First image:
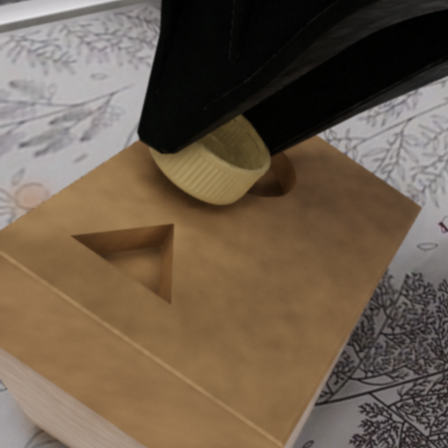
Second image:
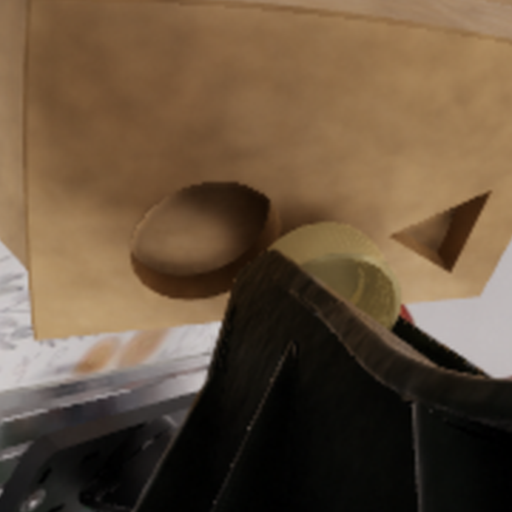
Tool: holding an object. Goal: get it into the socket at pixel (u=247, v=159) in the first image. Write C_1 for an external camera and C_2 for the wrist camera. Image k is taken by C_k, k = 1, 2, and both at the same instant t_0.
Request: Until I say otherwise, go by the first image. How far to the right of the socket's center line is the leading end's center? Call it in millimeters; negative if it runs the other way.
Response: -11.9
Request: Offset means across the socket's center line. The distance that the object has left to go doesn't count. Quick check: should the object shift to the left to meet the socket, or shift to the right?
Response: It should shift to the right.
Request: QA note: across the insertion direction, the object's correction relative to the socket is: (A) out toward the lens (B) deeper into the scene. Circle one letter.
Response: B
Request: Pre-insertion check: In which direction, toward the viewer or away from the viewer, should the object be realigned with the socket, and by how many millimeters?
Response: Away from the viewer, 22.9 mm
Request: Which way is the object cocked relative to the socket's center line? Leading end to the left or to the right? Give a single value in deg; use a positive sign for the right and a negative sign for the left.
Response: -11
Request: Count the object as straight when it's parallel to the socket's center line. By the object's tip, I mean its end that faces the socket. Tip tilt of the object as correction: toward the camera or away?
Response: As correction, the tip should be tilted 5° away from the camera.
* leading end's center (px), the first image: [194, 165]
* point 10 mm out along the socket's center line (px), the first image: [262, 134]
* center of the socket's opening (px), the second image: [206, 244]
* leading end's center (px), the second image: [316, 277]
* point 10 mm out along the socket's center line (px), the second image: [218, 278]
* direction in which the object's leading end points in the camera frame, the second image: [-0.32, -0.60, 0.73]
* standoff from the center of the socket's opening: 4.9 mm
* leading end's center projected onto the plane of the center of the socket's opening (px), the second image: [308, 262]
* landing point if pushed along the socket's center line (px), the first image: [186, 179]
